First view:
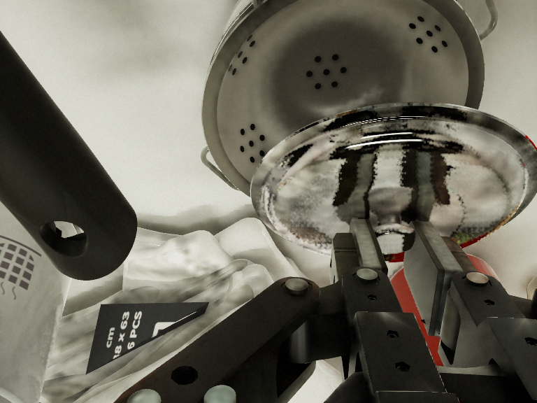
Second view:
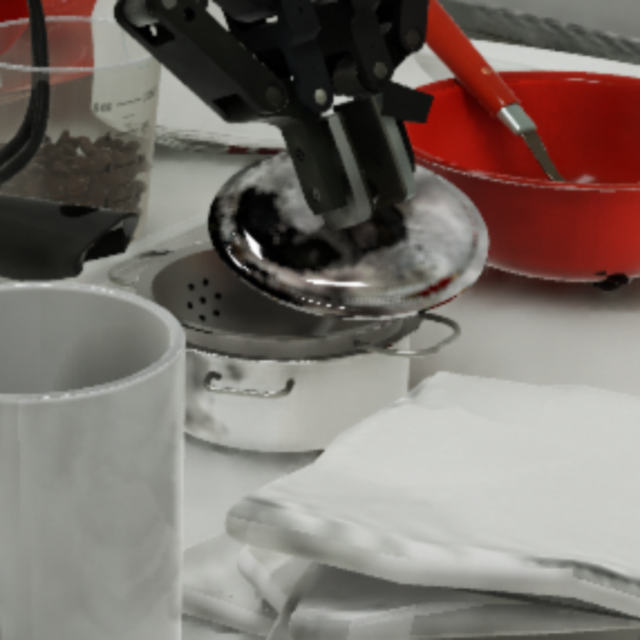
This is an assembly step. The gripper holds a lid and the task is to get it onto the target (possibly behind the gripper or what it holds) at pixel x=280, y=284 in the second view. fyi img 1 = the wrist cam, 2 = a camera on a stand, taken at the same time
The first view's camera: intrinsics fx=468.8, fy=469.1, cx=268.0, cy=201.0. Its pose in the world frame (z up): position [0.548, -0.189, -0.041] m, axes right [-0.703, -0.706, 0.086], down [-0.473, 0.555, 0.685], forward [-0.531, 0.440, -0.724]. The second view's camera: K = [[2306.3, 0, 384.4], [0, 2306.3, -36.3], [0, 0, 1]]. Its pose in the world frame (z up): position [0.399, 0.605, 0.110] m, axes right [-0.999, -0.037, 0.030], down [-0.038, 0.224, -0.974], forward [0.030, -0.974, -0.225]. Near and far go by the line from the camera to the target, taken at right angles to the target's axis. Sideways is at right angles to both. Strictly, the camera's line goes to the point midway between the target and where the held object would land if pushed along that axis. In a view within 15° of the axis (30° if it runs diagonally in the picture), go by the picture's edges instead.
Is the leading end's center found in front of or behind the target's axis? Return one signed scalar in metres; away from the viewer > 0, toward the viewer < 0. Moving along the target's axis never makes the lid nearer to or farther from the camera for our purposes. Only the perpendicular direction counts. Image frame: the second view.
-0.0056

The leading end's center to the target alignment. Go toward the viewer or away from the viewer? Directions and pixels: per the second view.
away

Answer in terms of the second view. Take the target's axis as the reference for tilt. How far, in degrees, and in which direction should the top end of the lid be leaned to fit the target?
4.2° to the left

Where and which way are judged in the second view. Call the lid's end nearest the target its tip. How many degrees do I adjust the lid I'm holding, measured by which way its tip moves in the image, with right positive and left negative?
4.2°

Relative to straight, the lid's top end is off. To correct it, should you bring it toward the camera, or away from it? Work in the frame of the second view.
away

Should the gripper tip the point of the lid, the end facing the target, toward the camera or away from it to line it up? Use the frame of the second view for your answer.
Toward the camera

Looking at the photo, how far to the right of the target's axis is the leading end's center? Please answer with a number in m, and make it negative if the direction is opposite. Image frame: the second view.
0.0233
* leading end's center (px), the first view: (387, 197)
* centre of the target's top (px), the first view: (342, 117)
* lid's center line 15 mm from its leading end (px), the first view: (390, 235)
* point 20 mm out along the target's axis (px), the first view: (355, 151)
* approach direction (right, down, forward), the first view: [-0.09, -0.68, 0.72]
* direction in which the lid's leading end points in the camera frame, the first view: [0.05, -0.85, 0.52]
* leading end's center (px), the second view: (348, 230)
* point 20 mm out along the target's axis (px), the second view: (281, 229)
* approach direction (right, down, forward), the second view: [-0.03, 0.97, 0.23]
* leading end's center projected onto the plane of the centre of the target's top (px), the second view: (347, 291)
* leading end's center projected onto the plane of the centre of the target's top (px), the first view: (371, 158)

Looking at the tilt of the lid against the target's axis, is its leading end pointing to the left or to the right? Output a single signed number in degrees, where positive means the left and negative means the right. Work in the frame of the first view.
-13.4

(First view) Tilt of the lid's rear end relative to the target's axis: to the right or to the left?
left

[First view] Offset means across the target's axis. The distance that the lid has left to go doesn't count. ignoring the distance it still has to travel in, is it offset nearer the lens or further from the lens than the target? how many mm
further from the lens, 23.5 mm

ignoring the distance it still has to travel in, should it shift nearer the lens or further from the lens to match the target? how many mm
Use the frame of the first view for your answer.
nearer the lens, 23.5 mm
